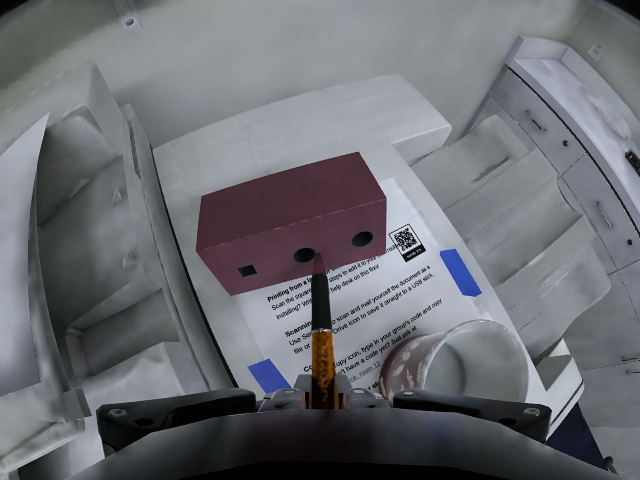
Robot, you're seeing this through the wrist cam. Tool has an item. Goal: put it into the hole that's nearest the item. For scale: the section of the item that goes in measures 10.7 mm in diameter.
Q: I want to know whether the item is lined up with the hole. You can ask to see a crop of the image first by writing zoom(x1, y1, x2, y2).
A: zoom(260, 210, 360, 310)
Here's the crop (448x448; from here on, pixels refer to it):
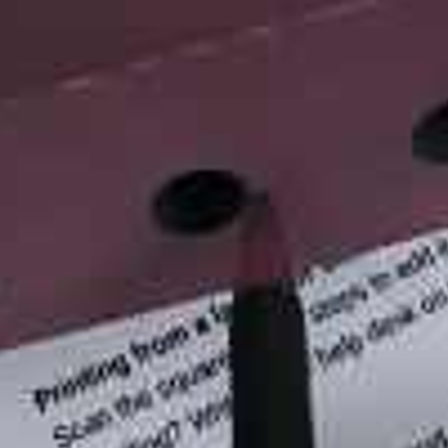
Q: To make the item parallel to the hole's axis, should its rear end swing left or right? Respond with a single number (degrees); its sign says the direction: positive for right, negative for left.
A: 10
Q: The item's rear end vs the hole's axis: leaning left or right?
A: Left
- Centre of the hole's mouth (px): x=199, y=203
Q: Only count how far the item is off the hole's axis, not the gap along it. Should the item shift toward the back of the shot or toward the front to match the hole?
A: Toward the back
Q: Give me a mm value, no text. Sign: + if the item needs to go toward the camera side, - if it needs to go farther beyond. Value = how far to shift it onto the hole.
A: -2
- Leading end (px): x=261, y=197
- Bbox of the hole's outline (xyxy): [149, 169, 248, 235]
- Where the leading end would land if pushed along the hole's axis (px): x=255, y=178
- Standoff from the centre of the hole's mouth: 4 mm
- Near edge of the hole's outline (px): x=190, y=172
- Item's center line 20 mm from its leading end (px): x=266, y=313
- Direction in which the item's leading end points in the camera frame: [-0.04, -0.76, 0.64]
